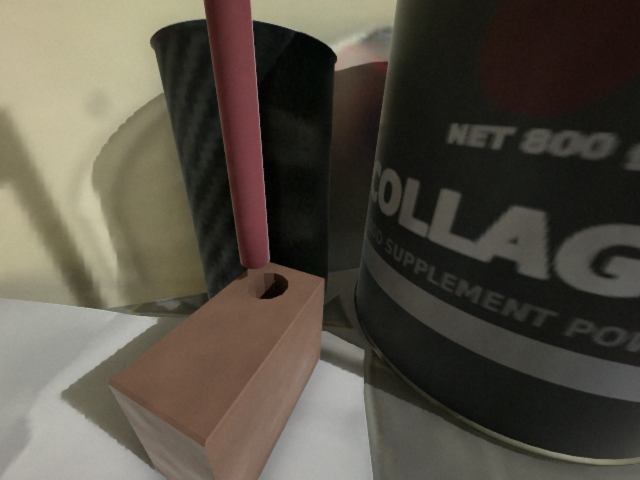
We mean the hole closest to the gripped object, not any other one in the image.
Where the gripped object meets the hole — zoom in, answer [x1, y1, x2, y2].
[130, 170, 320, 360]
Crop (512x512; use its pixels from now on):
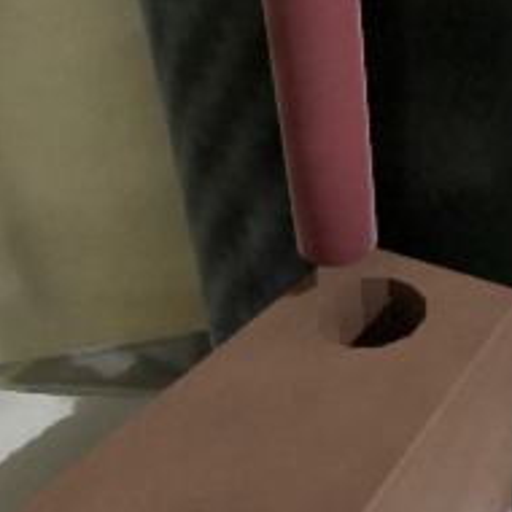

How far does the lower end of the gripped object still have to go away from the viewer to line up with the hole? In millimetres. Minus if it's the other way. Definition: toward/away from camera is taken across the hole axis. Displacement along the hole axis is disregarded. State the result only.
-3

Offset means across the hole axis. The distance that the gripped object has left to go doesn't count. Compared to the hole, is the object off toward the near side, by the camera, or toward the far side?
Toward the far side, 3 mm.

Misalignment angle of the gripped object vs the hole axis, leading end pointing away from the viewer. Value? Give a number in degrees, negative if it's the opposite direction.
1
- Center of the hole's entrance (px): x=370, y=310
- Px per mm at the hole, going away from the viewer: 5.3
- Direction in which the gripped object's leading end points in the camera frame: [-0.03, 0.87, 0.49]

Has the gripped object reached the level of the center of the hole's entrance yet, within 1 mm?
No
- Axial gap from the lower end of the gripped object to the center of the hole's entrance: 7 mm
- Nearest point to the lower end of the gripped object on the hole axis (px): x=367, y=262
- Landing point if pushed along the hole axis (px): x=343, y=298
